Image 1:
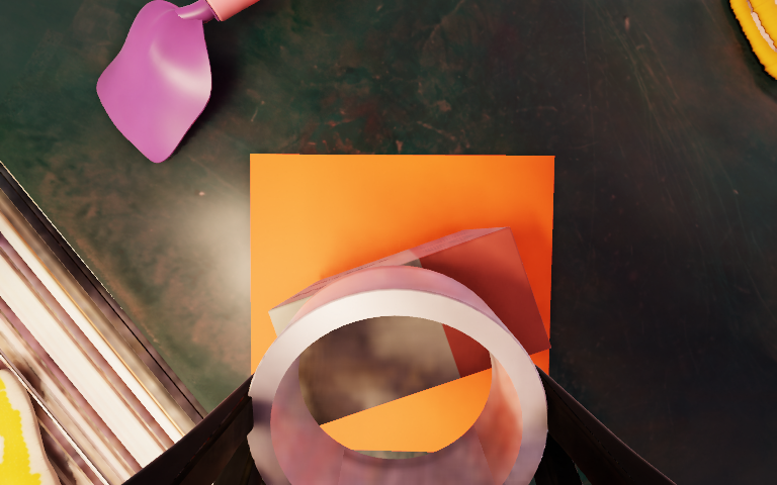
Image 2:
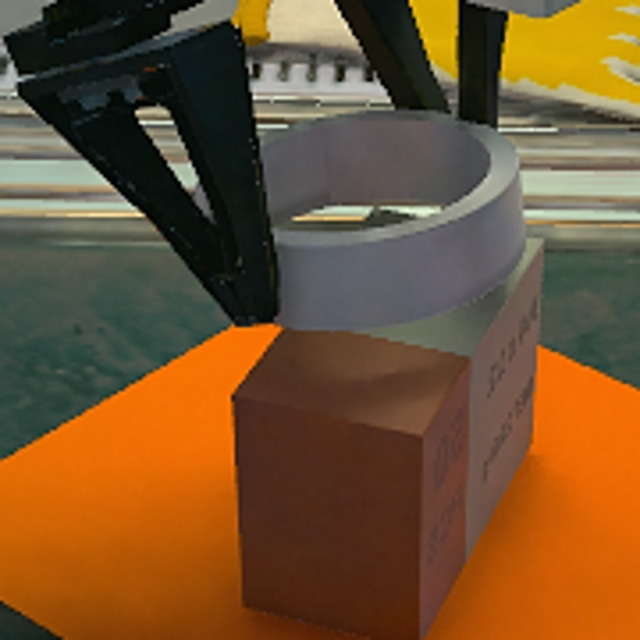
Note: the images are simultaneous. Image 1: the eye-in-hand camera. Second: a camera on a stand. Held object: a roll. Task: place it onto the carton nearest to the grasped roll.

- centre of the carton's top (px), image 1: (408, 329)
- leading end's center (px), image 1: (394, 377)
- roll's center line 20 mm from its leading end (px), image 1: (395, 421)
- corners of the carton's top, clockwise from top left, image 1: (266, 310), (511, 224), (554, 349), (309, 430)
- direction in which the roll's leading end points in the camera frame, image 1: [0.01, -0.17, 0.98]
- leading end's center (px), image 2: (366, 256)
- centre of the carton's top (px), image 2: (396, 312)
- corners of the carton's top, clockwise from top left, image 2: (372, 204), (546, 238), (423, 437), (228, 394)
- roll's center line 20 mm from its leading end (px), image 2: (357, 187)
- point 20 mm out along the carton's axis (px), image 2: (396, 246)
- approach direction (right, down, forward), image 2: [-0.03, 0.75, 0.66]
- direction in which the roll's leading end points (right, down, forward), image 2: [0.09, 0.80, 0.59]
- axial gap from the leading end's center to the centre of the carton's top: 8.9 mm
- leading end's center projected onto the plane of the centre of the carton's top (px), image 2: (366, 284)
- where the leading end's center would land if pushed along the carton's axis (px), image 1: (394, 366)
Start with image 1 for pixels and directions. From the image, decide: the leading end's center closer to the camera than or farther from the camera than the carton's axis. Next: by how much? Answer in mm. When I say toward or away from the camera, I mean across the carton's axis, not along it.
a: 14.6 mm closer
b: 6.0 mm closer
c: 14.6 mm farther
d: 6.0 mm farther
c
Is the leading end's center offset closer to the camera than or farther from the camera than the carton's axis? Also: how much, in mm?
farther, 14.6 mm
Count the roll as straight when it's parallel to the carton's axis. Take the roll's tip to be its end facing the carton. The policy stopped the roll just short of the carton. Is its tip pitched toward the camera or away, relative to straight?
Its tip is pitched toward the camera.
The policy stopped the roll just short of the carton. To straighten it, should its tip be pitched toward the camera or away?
Its tip should be pitched away from the camera.
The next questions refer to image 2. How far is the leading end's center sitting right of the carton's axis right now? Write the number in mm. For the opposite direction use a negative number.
-7.9
